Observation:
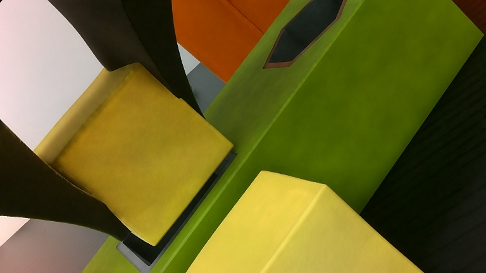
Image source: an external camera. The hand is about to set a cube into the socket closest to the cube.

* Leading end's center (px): (174, 187)
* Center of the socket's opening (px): (172, 204)
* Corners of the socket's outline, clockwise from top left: (191, 150), (229, 160), (149, 267), (121, 242)
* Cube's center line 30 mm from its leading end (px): (94, 119)
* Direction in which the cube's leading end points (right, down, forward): [0.67, 0.64, 0.37]
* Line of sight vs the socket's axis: 72°
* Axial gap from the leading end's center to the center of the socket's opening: 3.1 mm
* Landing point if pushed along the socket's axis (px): (182, 194)
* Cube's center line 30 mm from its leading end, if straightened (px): (90, 122)
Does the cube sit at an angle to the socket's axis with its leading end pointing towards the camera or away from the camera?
Away
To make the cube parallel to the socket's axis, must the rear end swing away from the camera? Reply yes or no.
Yes
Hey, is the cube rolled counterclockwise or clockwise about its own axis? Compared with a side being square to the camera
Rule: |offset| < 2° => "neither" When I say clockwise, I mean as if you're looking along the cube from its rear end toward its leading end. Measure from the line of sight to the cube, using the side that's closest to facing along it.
Counterclockwise
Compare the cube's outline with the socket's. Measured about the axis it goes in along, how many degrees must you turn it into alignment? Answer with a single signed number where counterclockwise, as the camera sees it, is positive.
-2 degrees
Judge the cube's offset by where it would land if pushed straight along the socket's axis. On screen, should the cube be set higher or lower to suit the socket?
lower
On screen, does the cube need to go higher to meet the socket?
No
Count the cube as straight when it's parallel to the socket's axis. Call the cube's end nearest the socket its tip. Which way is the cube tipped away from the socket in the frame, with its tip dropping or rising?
dropping
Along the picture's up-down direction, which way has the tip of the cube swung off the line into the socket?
Downward
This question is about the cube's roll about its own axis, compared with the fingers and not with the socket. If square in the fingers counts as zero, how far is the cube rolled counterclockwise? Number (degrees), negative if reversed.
-2
